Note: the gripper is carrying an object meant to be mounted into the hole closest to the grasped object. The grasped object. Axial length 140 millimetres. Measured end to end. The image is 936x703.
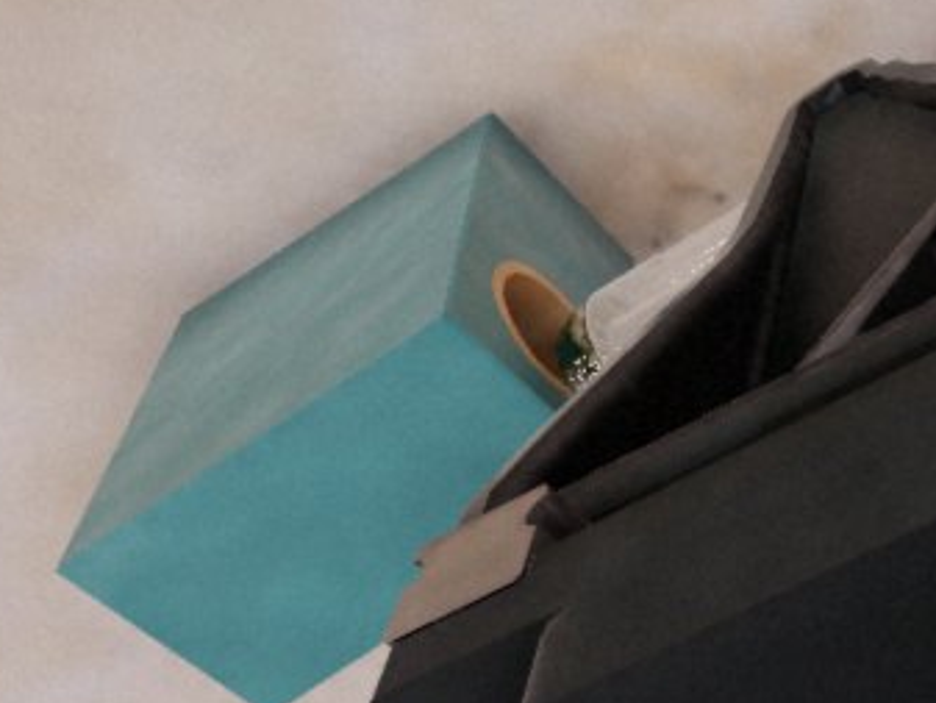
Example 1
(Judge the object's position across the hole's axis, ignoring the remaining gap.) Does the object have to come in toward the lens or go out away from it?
out
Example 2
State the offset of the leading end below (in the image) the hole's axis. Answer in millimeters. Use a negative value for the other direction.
5.7
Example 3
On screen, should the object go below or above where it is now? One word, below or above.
above
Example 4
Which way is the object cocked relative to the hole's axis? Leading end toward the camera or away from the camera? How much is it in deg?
6.2° away
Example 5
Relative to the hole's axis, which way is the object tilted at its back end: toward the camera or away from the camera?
Toward
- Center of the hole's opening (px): x=554, y=334
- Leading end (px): x=586, y=375
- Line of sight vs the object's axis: 62.1°
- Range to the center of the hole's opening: 18.8 cm
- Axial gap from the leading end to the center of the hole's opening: 2.4 mm
